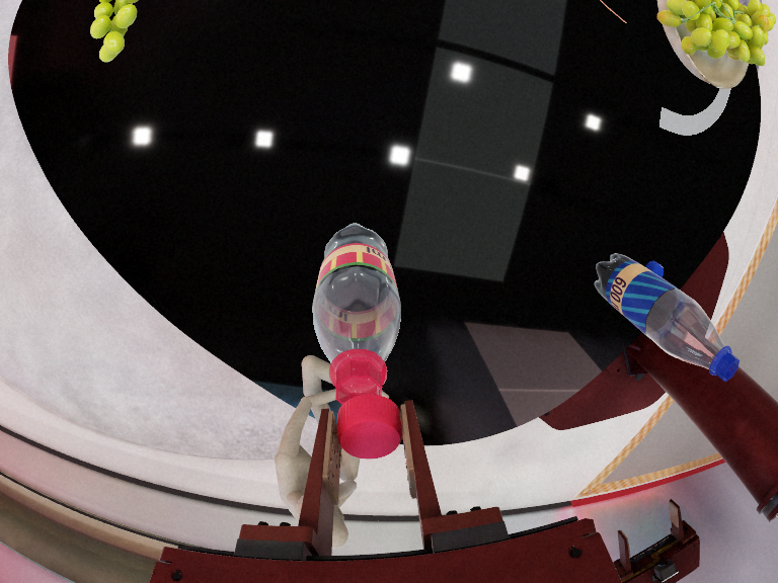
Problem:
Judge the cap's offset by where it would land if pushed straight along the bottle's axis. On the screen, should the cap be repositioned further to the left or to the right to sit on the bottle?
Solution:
It should be repositioned further to the left.
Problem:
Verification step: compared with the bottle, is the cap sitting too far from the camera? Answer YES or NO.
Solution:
YES
